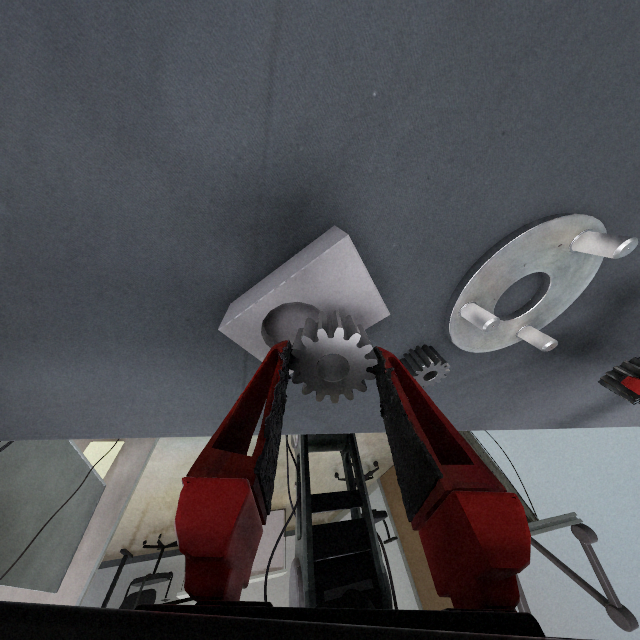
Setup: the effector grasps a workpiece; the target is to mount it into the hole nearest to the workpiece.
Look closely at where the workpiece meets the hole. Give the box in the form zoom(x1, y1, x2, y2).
zoom(180, 230, 400, 450)
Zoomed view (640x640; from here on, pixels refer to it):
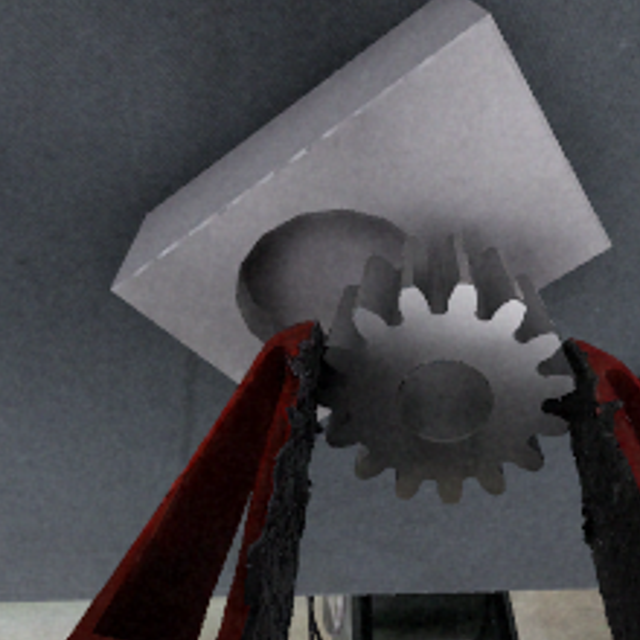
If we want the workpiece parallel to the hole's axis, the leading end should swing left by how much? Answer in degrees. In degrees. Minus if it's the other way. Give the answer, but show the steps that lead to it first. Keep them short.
Leading end at [438, 331]
20 mm back along its center line: [443, 384]
If it were straight, that would be at [461, 406]
The difference has a component of 15.6 px left
At about 5.78 px/mm, that's 15.6 / 5.78 = 2.7 mm
Its rear end leans asin(2.7 / 20) = 8° that way, so its leading end points right
Final answer: 8
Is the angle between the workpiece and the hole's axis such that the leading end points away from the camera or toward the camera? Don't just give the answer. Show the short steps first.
Leading end at [438, 331]
20 mm back along its center line: [443, 384]
If it were straight, that would be at [461, 406]
The difference has a component of 20.9 px toward the camera
At about 3.91 px/mm, that's 20.9 / 3.91 = 5.3 mm
Its rear end leans asin(5.3 / 20) = 15° that way, so its leading end points away from the camera
Final answer: away
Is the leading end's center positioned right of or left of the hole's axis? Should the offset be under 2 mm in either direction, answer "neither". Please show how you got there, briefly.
Leading end at [438, 331], hole at [336, 294]
Gap along the axis ≈ 17.8 mm
Pushed straight in, it lands at [423, 280]
Its miss has a component of 88.3 px right
Scale that way ≈ 4.37 px/mm
Offset = 88.3 / 4.37 = 20.2 mm
Final answer: right
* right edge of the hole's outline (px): [431, 276]
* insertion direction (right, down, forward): [-0.15, -0.56, 0.82]
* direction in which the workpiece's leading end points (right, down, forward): [0.02, -0.34, 0.94]
